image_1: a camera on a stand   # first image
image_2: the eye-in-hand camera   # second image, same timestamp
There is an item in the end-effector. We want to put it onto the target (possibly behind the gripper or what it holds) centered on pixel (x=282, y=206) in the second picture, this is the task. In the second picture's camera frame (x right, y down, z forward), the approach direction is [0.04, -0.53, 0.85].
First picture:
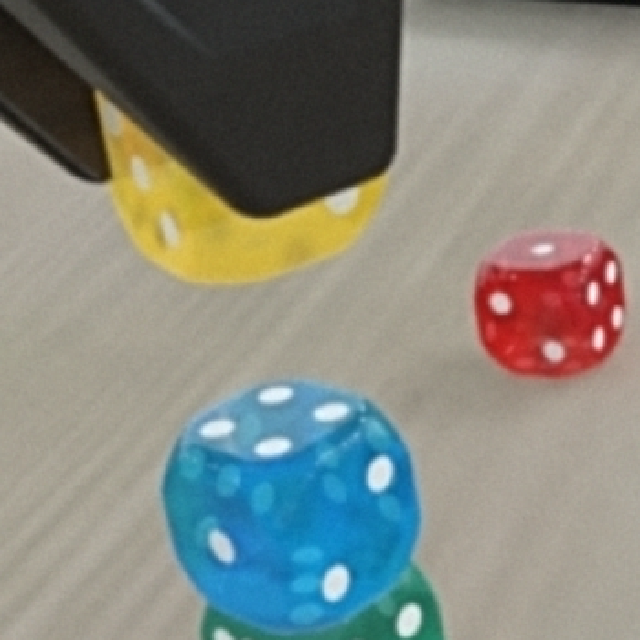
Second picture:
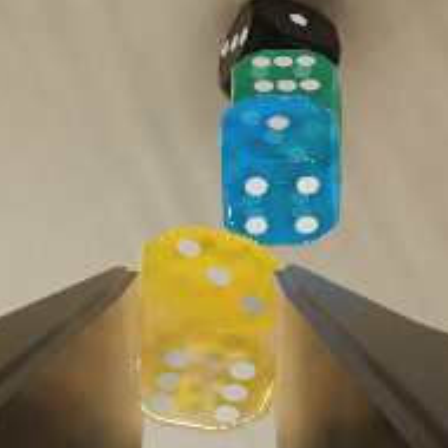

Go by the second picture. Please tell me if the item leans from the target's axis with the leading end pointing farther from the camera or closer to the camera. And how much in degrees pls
closer, 1°
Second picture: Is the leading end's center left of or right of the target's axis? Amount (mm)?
left, 9.1 mm
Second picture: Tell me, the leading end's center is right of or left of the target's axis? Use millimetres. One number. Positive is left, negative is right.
9.1
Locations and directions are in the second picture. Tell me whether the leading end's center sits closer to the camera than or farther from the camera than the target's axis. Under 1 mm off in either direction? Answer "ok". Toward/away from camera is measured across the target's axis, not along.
closer
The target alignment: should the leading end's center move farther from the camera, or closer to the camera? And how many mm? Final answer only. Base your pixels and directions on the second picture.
farther, 6.3 mm
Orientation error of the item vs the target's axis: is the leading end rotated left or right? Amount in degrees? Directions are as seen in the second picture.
right, 1°
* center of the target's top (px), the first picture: (273, 419)
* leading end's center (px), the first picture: (257, 243)
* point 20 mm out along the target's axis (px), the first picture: (222, 163)
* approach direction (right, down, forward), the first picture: [0.20, 0.91, 0.36]
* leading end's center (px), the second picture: (202, 276)
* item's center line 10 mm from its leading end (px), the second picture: (202, 352)
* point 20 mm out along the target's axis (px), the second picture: (297, 332)
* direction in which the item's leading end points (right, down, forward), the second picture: [0.05, -0.54, 0.84]
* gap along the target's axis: 17.9 mm
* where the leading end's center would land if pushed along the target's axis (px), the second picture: (200, 167)
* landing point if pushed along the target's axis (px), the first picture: (305, 486)
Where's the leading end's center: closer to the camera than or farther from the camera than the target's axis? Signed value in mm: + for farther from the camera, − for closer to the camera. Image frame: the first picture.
-11.0
